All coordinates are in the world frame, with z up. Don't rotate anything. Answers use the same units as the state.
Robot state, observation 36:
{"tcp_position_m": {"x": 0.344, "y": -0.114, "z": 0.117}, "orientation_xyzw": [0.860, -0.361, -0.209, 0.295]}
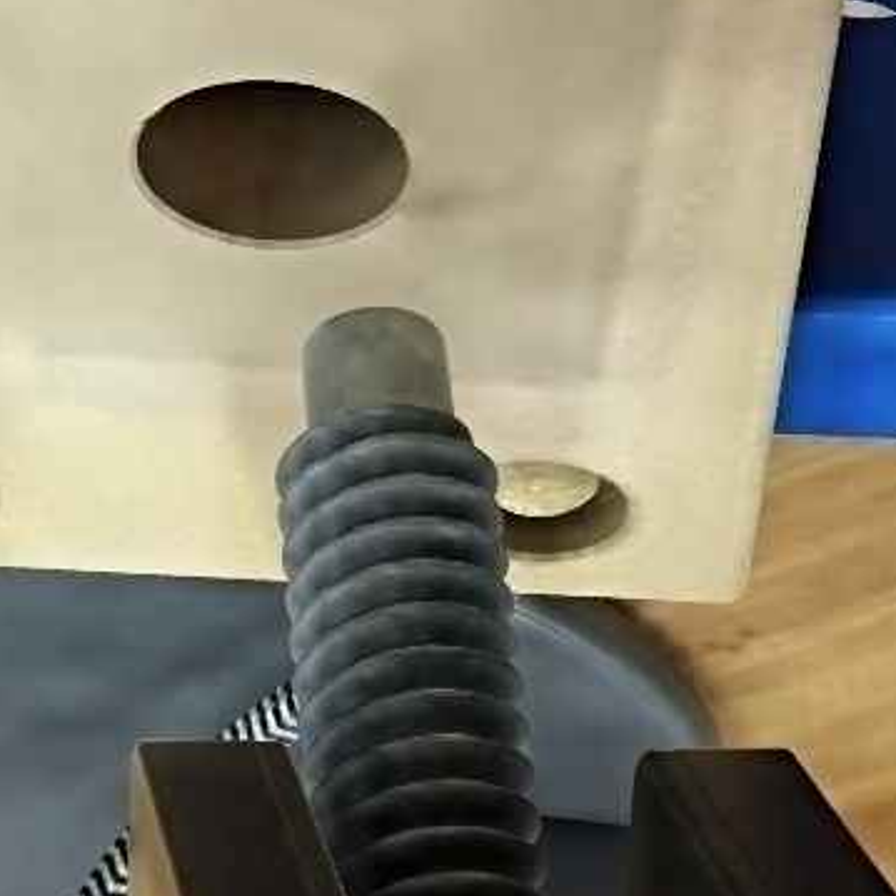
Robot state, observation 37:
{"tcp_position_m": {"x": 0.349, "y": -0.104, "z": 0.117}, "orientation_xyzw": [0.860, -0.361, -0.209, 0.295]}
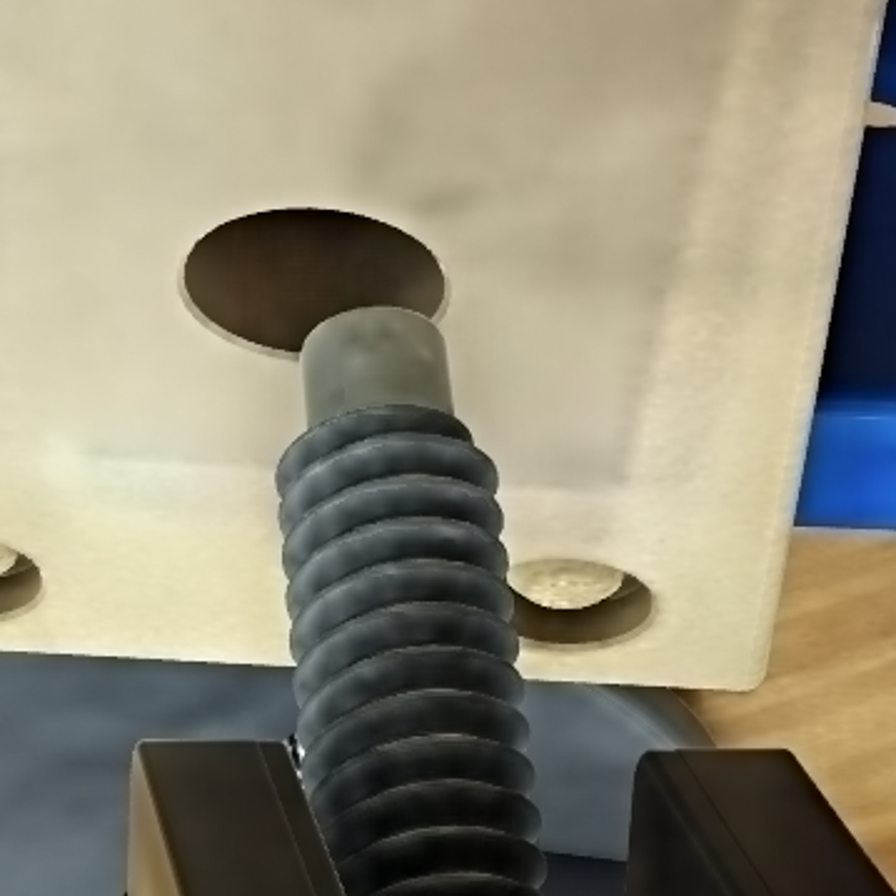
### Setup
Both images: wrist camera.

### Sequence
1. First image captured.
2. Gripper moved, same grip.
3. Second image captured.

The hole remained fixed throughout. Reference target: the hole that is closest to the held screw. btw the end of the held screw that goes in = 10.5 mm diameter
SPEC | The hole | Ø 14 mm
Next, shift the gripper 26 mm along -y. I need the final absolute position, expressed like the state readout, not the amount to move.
{"x": 0.349, "y": -0.130, "z": 0.117}

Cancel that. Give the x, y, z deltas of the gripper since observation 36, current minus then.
{"x": 0.005, "y": 0.010, "z": 0.000}

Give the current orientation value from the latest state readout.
[0.860, -0.361, -0.209, 0.295]
